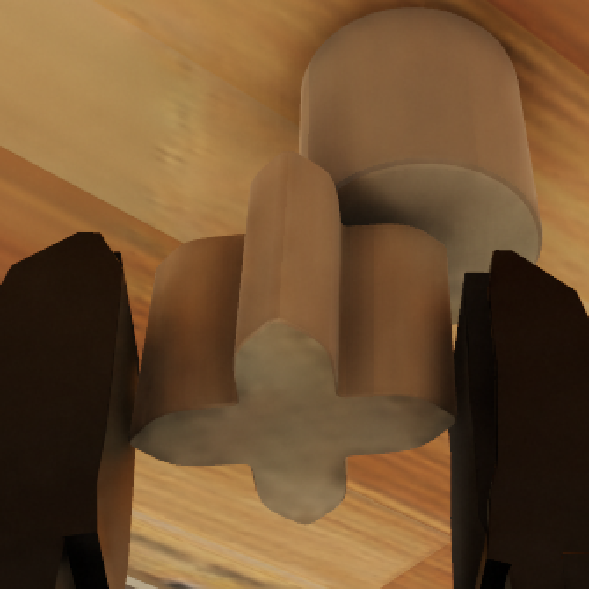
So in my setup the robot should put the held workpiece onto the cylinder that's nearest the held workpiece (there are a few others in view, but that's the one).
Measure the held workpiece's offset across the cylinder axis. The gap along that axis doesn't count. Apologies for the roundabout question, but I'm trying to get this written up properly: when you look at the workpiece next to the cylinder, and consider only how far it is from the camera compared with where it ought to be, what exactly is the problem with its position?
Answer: It's too close to the camera
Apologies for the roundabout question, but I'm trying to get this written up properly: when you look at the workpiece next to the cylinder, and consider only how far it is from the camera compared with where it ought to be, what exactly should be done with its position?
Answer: Move it farther from the camera
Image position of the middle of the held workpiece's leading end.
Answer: (301, 259)
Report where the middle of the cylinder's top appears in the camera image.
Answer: (420, 252)
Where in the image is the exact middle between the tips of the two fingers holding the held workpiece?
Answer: (298, 314)
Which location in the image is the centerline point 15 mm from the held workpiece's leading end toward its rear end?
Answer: (296, 359)
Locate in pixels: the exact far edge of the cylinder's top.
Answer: (419, 333)
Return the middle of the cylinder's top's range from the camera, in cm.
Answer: 15.8 cm
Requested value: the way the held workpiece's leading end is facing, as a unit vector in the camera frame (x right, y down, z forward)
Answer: [-0.04, -0.67, 0.75]
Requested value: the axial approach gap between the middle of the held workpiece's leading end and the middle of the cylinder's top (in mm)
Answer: 2.2
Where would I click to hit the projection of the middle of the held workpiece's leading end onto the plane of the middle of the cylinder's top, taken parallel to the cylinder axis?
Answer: (301, 245)
